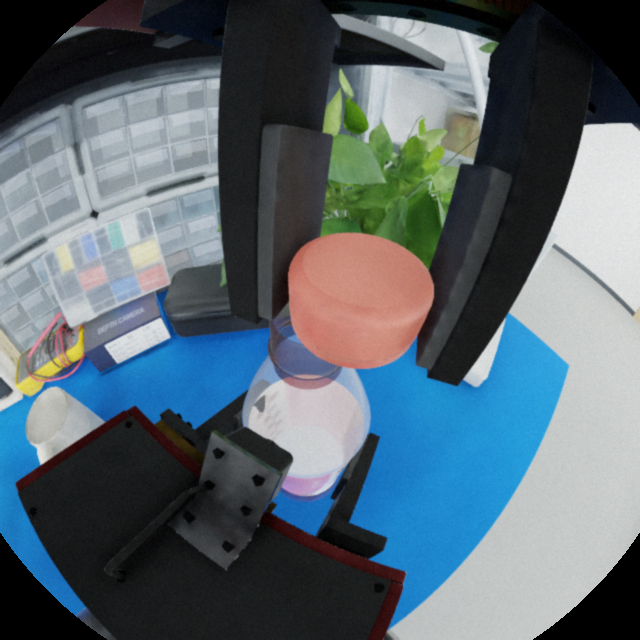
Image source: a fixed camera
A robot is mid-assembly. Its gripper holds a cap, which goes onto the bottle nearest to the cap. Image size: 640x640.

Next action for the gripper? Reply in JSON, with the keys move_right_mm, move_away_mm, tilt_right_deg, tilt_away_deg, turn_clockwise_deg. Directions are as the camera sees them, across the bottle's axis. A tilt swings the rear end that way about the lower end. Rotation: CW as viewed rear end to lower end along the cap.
{"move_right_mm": -11.9, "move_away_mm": 13.6, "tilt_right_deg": 0, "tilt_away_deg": 2, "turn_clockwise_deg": 0}
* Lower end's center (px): [354, 316]
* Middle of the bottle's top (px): [309, 316]
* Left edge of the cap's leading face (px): [291, 309]
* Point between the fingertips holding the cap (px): [356, 308]
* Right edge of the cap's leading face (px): [414, 323]
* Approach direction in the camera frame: [-0.06, 0.70, 0.71]
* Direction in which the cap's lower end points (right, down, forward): [-0.06, 0.68, 0.73]
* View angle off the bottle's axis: 45.2°
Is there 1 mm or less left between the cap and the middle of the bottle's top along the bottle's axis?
No
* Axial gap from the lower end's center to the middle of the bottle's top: 0.0152 m
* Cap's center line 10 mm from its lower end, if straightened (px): [361, 282]
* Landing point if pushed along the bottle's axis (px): [346, 355]
